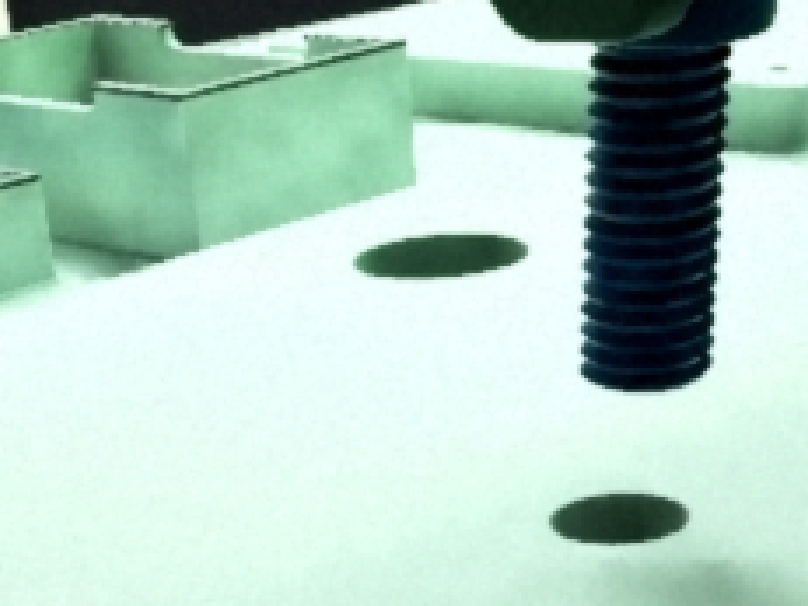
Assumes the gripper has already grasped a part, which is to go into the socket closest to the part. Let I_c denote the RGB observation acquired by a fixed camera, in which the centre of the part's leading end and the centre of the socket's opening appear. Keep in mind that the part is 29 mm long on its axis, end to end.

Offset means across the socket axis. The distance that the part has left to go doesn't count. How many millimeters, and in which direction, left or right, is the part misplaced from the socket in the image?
1.9 mm, right
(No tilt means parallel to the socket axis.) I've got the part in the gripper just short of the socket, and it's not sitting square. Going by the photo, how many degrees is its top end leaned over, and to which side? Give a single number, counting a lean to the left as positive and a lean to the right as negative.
-4°
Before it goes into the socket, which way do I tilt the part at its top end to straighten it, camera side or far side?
Far side
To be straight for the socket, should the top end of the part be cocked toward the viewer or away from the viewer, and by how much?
Away from the viewer, 3°
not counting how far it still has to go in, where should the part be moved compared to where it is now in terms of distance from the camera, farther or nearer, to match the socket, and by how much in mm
farther, 1.5 mm
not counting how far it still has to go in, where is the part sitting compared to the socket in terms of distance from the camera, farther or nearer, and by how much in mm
nearer, 1.5 mm
